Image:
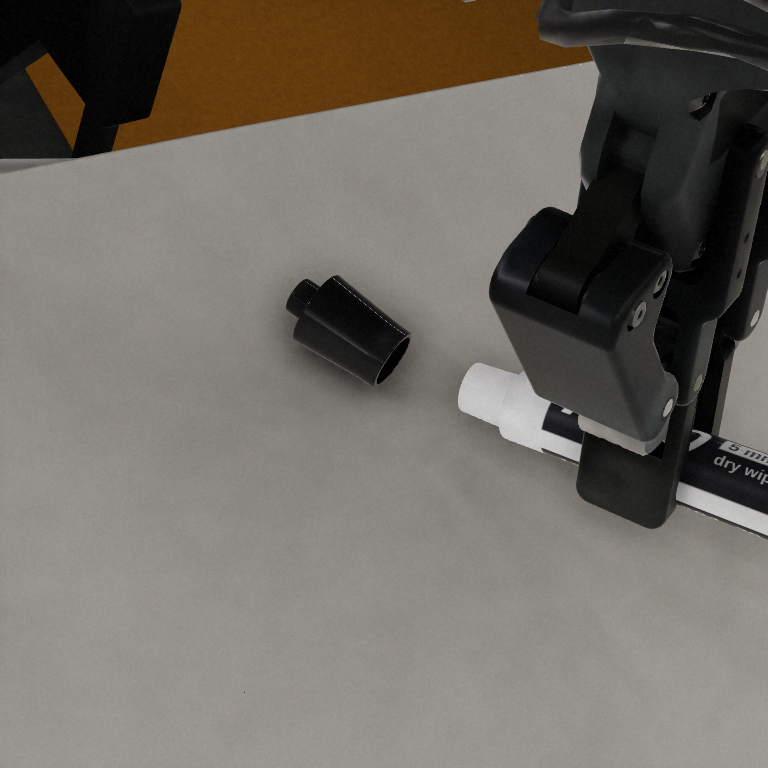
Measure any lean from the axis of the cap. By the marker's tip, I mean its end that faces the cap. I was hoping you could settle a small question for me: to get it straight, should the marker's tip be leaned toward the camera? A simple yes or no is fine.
Yes
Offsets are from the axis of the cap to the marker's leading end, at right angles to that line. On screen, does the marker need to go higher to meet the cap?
No
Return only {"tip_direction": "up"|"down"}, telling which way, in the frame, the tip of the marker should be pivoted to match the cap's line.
{"tip_direction": "up"}
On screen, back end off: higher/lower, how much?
Higher, 13°
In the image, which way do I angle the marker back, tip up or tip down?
Tip up
